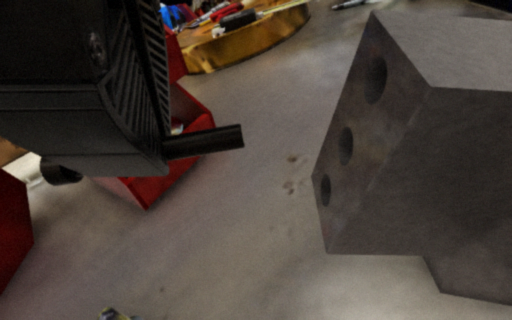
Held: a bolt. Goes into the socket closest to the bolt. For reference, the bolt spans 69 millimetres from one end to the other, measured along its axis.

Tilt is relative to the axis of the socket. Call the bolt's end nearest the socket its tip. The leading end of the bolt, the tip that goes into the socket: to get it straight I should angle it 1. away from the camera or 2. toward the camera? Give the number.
1

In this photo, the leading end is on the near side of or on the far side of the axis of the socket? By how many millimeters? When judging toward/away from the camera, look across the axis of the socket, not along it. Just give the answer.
3.7 mm to the far side

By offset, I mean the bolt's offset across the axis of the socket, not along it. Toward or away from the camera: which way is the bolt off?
Away from the camera

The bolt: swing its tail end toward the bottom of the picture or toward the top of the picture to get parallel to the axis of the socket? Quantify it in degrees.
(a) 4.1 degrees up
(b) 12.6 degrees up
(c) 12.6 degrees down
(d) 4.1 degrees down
b

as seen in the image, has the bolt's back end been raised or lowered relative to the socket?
it's been lowered.

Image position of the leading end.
(243, 135)

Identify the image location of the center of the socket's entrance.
(345, 146)

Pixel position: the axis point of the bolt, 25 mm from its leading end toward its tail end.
(172, 148)

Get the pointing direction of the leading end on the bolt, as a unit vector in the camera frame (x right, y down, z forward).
[0.98, -0.17, -0.07]

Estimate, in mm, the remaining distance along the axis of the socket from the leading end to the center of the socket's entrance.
34.2 mm

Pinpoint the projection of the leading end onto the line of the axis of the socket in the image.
(243, 141)

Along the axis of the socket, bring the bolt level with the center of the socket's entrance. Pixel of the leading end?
(341, 140)

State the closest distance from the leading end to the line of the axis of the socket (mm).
4.2
